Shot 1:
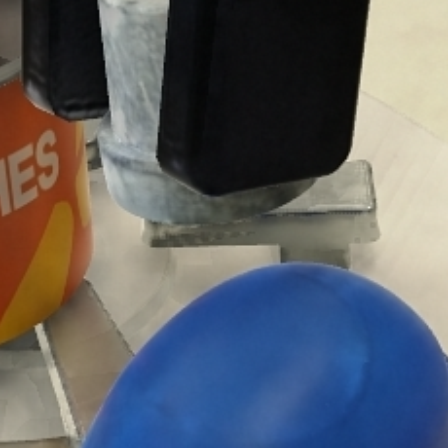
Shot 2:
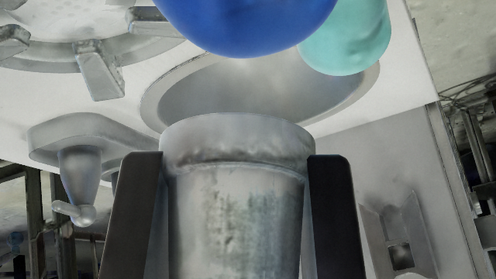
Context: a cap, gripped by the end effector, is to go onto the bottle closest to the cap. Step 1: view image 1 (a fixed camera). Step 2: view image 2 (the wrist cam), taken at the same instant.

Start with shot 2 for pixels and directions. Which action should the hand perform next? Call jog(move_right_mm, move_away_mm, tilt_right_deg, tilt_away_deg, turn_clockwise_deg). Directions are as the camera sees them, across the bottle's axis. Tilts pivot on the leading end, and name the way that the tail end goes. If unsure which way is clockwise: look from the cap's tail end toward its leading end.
jog(7.5, -1.4, 11, 4, 0)
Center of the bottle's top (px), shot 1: (277, 311)
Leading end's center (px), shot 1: (217, 171)
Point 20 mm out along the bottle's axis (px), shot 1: (270, 183)
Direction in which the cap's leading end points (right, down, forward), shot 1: [0.08, 0.82, 0.57]
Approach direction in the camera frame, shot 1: [-0.02, 0.70, 0.71]
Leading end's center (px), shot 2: (237, 143)
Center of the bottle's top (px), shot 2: (261, 34)
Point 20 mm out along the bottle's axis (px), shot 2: (284, 142)
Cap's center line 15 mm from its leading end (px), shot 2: (235, 233)
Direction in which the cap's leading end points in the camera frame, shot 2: [0.02, -0.93, 0.38]
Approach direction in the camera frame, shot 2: [-0.18, -0.93, 0.33]
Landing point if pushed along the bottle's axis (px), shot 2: (219, 46)
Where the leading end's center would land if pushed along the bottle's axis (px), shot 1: (227, 287)
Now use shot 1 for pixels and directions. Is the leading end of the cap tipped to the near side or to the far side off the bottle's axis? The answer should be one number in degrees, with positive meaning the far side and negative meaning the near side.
-11
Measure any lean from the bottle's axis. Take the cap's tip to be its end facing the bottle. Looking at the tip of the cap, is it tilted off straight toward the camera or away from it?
Toward
